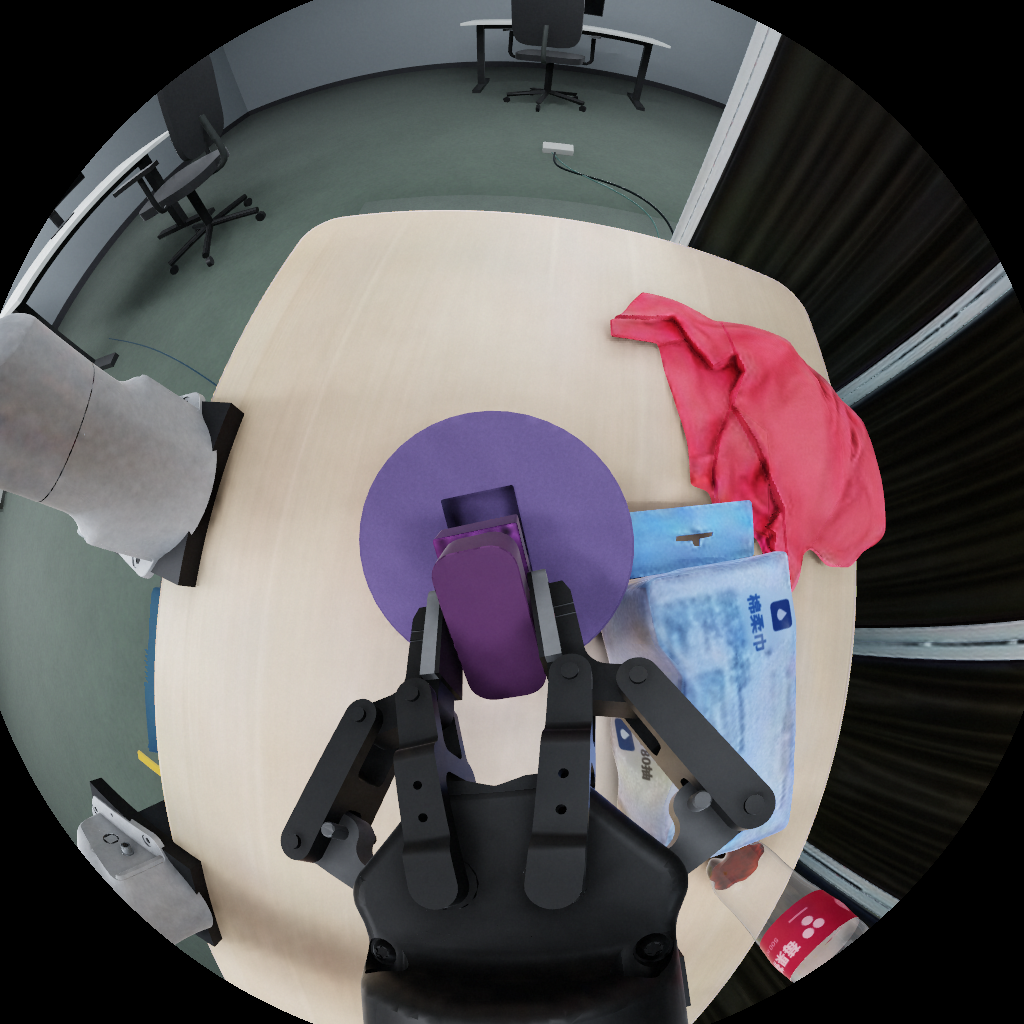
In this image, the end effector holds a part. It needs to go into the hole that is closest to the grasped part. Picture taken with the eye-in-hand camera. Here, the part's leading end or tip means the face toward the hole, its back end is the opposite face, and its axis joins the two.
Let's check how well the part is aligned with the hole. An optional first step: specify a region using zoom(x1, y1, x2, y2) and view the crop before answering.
zoom(310, 430, 610, 730)
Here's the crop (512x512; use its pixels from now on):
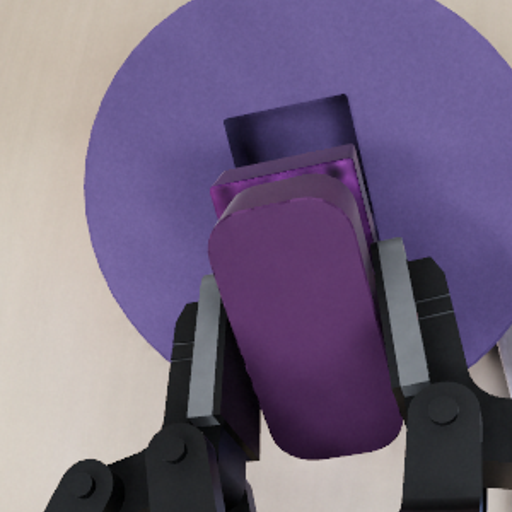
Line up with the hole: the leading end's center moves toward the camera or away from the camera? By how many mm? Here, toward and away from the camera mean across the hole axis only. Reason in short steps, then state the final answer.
Leading end at (320, 278), hole at (311, 218)
Gap along the axis ≈ 34.1 mm
Pushed straight in, it lands at (328, 230)
Its miss has a component of 8.7 px away from the camera
Scale that way ≈ 3.22 px/mm
Offset = 8.7 / 3.22 = 2.7 mm
Answer: toward, 2.7 mm
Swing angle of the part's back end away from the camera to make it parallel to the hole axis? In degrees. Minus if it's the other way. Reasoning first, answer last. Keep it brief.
Leading end at (320, 278)
30 mm back along its center line: (310, 339)
If it were straight, that would be at (309, 339)
The difference has a component of 0.3 px away from the camera
At about 4.28 px/mm, that's 0.3 / 4.28 = 0.1 mm
Its back end leans asin(0.1 / 30) = 0° that way
Answer: 0
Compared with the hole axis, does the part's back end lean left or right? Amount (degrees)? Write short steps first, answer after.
Leading end at (320, 278)
30 mm back along its center line: (310, 339)
If it were straight, that would be at (309, 339)
The difference has a component of 0.9 px right
At about 5.02 px/mm, that's 0.9 / 5.02 = 0.2 mm
Its back end leans asin(0.2 / 30) = 0° that way
Answer: 0 deg
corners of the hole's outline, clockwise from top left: (222, 119), (347, 91), (395, 308), (280, 328)
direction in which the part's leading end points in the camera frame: [0.03, -0.21, 0.98]
